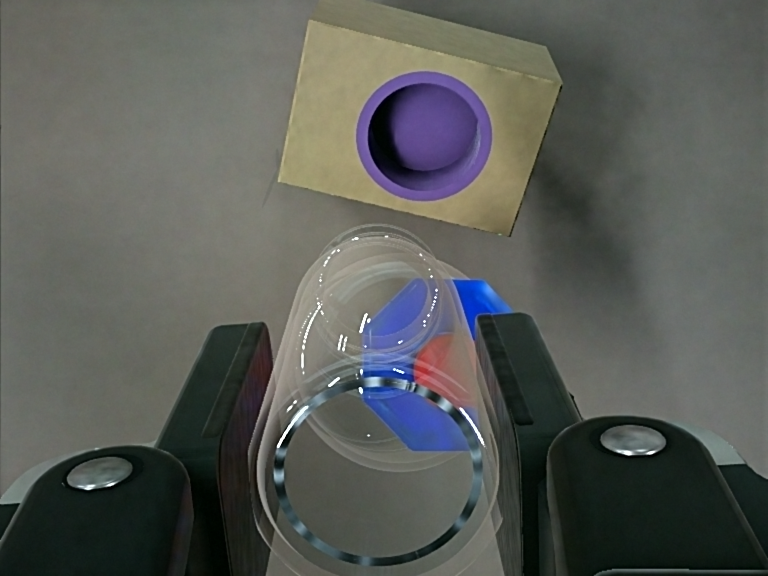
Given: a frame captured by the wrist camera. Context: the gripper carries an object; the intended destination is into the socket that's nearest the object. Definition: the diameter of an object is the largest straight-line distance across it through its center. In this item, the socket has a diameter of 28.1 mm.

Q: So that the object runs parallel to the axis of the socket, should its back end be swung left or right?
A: Left
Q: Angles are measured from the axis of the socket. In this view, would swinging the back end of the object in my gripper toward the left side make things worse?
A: No
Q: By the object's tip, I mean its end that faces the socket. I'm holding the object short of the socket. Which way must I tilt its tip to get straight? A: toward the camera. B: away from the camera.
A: A
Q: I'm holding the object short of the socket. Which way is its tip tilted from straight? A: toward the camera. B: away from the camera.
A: B
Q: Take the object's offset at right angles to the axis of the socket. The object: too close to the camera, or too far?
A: Too far
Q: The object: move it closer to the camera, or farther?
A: Closer
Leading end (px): [376, 286]
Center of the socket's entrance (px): [423, 138]
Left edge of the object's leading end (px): [311, 282]
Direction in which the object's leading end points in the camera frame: [-0.01, -0.27, 0.96]
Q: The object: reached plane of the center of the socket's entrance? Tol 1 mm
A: No
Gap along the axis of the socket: 72.6 mm
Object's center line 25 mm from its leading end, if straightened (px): [368, 365]
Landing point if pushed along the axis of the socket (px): [392, 146]
